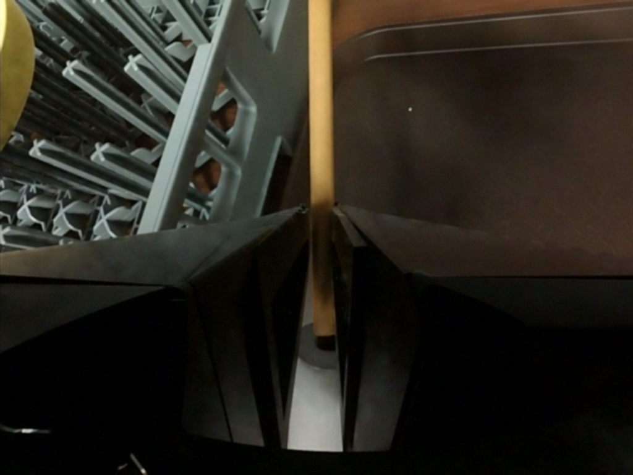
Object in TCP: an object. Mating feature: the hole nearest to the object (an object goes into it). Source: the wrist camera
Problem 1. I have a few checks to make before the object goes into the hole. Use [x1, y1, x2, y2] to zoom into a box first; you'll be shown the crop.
[220, 220, 410, 410]
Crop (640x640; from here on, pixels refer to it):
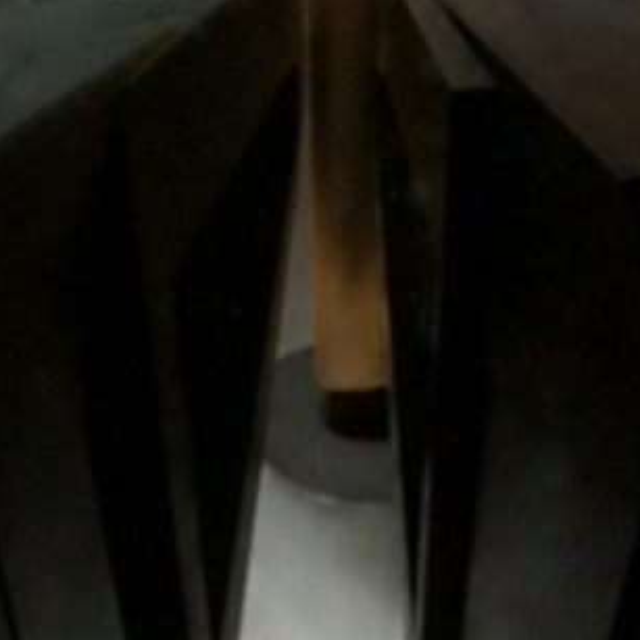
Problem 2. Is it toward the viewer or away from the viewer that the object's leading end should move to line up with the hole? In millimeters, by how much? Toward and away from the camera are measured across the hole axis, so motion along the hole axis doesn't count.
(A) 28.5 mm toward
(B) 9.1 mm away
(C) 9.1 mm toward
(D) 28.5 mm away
B
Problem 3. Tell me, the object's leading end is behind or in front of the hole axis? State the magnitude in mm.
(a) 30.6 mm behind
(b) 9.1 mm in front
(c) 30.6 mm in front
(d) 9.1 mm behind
b
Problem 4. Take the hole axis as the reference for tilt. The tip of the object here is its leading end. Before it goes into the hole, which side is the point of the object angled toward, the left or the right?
It's angled toward the right.
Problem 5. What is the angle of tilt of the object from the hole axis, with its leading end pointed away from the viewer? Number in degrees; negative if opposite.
-19
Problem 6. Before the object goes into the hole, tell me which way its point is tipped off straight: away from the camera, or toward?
Toward
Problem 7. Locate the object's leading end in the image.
(351, 382)
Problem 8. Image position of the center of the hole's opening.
(366, 411)
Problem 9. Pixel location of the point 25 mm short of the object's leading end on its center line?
(348, 124)
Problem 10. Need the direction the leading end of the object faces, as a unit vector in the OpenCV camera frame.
[0.01, 1.00, -0.03]
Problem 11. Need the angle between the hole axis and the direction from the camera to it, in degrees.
52 degrees
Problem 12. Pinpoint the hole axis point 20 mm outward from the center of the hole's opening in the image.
(377, 248)
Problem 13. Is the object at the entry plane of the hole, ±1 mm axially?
no
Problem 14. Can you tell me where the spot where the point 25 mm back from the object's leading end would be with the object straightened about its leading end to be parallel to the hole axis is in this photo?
(365, 143)
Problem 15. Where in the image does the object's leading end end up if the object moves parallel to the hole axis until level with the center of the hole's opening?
(346, 468)
